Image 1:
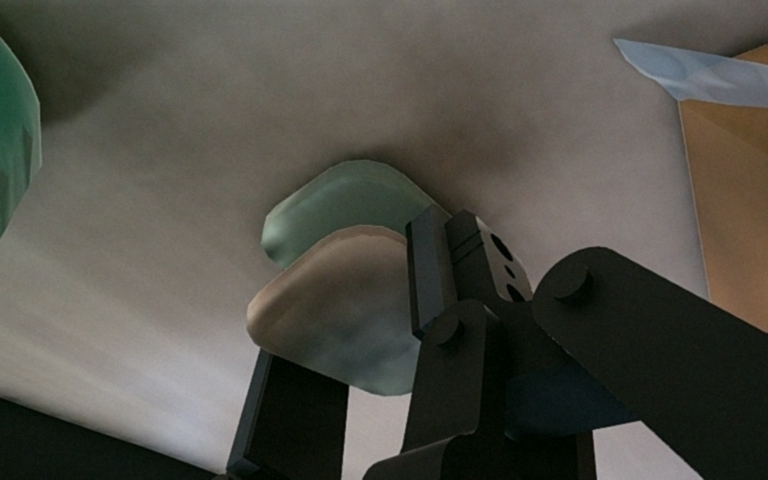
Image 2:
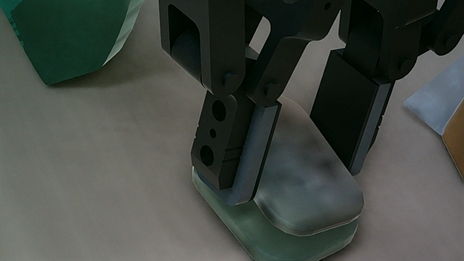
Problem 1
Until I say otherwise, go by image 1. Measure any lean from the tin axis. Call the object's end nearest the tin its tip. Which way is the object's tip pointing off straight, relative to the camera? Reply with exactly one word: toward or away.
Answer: away

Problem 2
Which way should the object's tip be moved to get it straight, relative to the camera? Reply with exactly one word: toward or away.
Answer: toward

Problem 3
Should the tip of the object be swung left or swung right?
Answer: It should be swung right.

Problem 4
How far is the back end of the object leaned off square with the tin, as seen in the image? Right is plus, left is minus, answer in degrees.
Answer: 14°

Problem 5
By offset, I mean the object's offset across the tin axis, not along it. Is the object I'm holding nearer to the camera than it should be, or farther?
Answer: It's farther than it should be.
